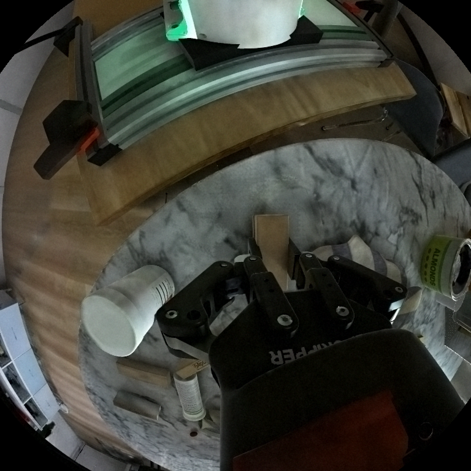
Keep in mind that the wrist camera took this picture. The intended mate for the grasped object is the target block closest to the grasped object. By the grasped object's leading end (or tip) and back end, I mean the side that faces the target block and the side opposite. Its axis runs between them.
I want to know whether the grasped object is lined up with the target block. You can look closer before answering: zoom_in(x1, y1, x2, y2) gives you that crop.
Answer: zoom_in(160, 140, 330, 310)
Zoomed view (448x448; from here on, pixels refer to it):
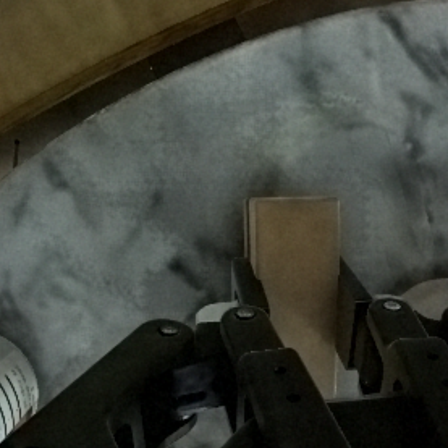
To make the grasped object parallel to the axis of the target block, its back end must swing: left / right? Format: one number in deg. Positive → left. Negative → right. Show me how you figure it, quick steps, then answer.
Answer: Leading end at (289, 314)
10 mm back along its center line: (295, 323)
If it were straight, that would be at (294, 321)
The difference has a component of 1.1 px right
At about 3.26 px/mm, that's 1.1 / 3.26 = 0.3 mm
Its back end leans asin(0.3 / 10) = 2° that way, so its leading end points left
So: 2
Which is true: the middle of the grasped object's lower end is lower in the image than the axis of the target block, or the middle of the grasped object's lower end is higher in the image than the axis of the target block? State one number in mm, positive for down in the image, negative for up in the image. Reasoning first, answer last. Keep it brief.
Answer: Leading end at (289, 314), target block at (284, 306)
Gap along the axis ≈ 12.2 mm
Pushed straight on, it lands at (283, 307)
Its miss has a component of 1.1 px down in the image
Scale that way ≈ 2.86 px/mm
Offset = 1.1 / 2.86 = 0.4 mm
So: 0.4
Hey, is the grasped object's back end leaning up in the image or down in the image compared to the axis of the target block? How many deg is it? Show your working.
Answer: Leading end at (289, 314)
10 mm back along its center line: (295, 323)
If it were straight, that would be at (294, 321)
The difference has a component of 1.9 px down in the image
At about 3.24 px/mm, that's 1.9 / 3.24 = 0.6 mm
Its back end leans asin(0.6 / 10) = 3° that way, so its leading end points up in the image
So: Down, 3 degrees
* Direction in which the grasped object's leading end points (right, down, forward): [-0.03, -0.15, 0.99]
